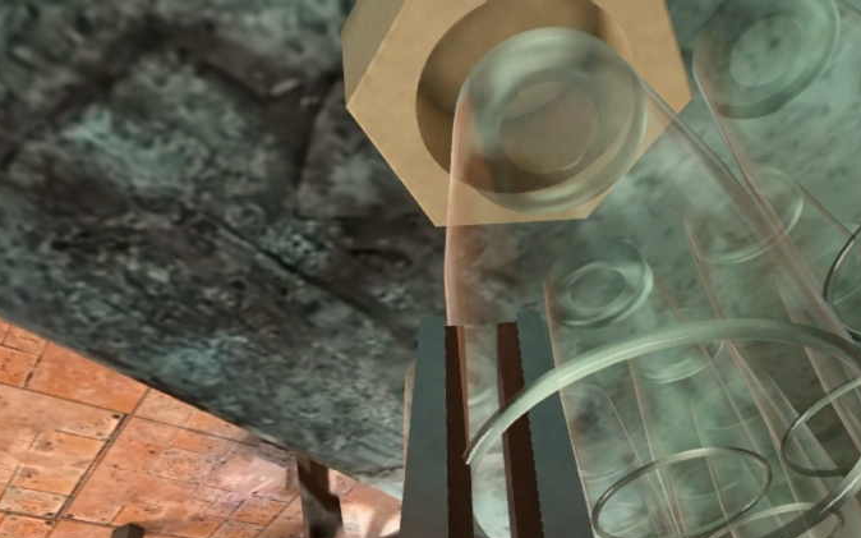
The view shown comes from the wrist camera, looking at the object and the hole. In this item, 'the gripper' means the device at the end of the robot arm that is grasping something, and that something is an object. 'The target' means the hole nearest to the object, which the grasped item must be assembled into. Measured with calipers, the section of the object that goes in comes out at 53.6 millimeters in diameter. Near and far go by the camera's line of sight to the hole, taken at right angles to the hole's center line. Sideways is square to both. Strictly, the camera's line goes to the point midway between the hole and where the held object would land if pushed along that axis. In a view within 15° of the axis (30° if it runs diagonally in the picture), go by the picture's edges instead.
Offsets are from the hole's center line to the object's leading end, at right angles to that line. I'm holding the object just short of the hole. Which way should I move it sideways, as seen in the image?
Left.
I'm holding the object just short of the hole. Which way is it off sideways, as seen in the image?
Right.
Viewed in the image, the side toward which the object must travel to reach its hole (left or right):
Left
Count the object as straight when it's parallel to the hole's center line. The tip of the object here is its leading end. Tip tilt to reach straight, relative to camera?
5° toward the camera.
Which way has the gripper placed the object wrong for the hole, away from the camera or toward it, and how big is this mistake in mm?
Toward the camera, 2.8 mm.
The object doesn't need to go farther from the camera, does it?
Yes, it does.
